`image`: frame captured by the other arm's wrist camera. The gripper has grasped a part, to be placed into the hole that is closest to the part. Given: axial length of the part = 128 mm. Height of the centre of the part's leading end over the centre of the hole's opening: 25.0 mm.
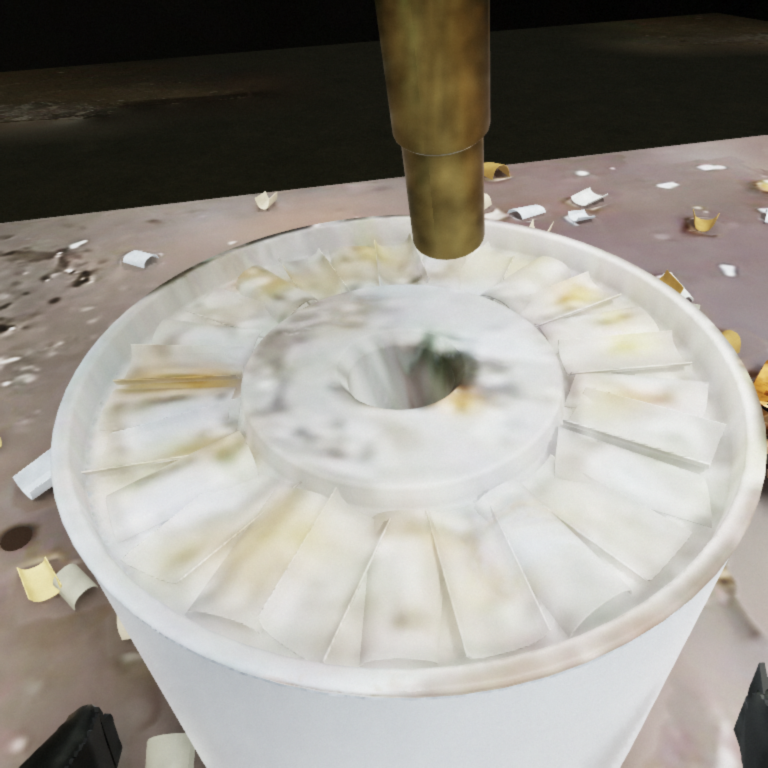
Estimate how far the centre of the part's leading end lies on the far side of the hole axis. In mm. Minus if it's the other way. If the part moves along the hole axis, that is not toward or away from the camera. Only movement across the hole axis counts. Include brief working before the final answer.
Lower end at (448, 236), hole at (400, 366)
Gap along the axis ≈ 25.0 mm
Pushed straight in, it lands at (445, 345)
Its miss has a component of 20.2 px farther from the camera
Scale that way ≈ 2.95 px/mm
Offset = 20.2 / 2.95 = 6.8 mm
So: 6.8

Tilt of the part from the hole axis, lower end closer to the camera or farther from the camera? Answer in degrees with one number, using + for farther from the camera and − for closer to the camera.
12

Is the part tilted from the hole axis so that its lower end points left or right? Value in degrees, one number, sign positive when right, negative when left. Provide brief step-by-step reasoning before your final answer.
Lower end at (448, 236)
30 mm back along its center line: (437, 76)
If it were straight, that would be at (453, 58)
The difference has a component of 16.8 px left
At about 6.65 px/mm, that's 16.8 / 6.65 = 2.5 mm
Its rear end leans asin(2.5 / 30) = 5° that way, so its lower end points right
So: 5
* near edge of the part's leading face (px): (450, 260)
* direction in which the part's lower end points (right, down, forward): [0.13, 0.61, 0.78]
